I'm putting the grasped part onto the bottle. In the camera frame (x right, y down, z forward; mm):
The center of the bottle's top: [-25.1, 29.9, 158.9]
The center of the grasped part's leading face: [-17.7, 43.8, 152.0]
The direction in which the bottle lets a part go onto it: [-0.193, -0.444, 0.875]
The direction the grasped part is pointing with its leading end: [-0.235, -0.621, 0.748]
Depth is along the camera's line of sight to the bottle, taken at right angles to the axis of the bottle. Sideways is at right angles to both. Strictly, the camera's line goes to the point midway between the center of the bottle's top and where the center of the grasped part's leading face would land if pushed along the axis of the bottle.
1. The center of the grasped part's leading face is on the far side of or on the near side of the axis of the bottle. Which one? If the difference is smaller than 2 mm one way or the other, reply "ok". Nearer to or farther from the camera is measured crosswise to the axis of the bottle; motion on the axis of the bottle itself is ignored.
far side

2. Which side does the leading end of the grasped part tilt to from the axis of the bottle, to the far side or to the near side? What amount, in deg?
13° to the near side

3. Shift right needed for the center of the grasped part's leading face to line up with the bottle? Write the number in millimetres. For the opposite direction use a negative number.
-4.7

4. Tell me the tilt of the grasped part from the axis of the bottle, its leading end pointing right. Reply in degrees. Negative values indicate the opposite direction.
-2
